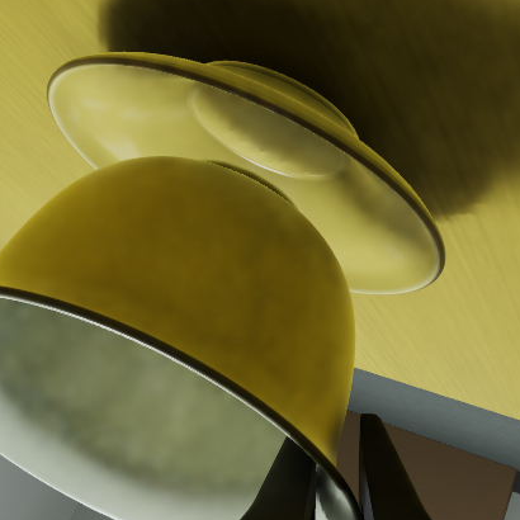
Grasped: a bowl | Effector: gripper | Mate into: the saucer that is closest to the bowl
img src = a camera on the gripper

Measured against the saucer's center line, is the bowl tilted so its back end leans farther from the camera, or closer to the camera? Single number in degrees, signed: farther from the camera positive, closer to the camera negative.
-15
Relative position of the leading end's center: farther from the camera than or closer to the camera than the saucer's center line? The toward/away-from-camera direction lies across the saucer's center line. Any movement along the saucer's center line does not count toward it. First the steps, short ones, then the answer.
Leading end at (234, 211), saucer at (237, 193)
Gap along the axis ≈ 5.6 mm
Pushed straight in, it lands at (245, 189)
Its miss has a component of 6.6 px closer to the camera
Scale that way ≈ 1.53 px/mm
Offset = 6.6 / 1.53 = 4.3 mm
Answer: Closer
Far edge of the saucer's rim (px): (212, 244)
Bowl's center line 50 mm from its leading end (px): (134, 417)
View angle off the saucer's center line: 70°
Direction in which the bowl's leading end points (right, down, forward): [0.35, -0.70, 0.62]
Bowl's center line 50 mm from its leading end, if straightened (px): (127, 430)
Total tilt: 15°
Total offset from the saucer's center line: 4.5 mm
